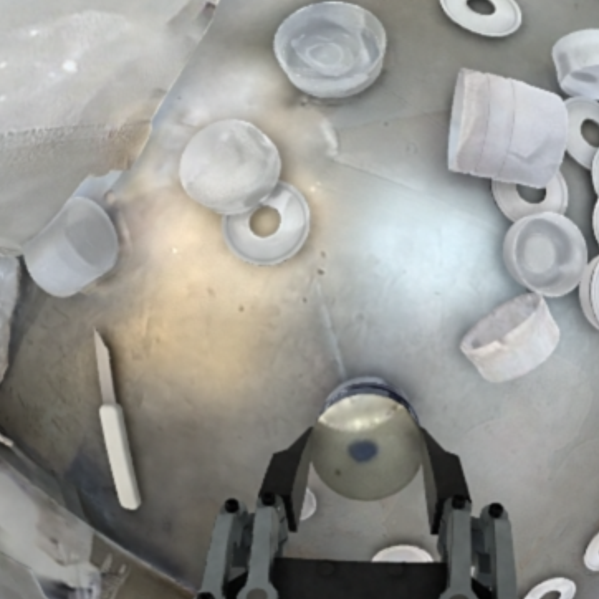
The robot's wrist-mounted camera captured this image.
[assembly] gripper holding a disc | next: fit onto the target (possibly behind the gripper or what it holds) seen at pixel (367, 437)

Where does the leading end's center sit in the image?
(366, 449)
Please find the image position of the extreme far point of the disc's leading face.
(365, 499)
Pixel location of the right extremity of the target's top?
(421, 438)
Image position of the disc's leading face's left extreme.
(310, 447)
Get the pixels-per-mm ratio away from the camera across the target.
1.6
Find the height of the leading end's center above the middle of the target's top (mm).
28.4
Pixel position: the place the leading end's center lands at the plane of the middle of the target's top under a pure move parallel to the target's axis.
(367, 427)
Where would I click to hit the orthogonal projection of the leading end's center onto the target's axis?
(367, 460)
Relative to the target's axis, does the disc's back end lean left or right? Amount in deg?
0 deg
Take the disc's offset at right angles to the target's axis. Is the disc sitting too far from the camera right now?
No
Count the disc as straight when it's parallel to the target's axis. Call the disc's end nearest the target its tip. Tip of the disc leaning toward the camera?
No
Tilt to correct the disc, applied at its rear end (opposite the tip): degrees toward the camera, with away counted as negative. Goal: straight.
-4°
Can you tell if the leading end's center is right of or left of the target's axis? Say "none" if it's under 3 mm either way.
none
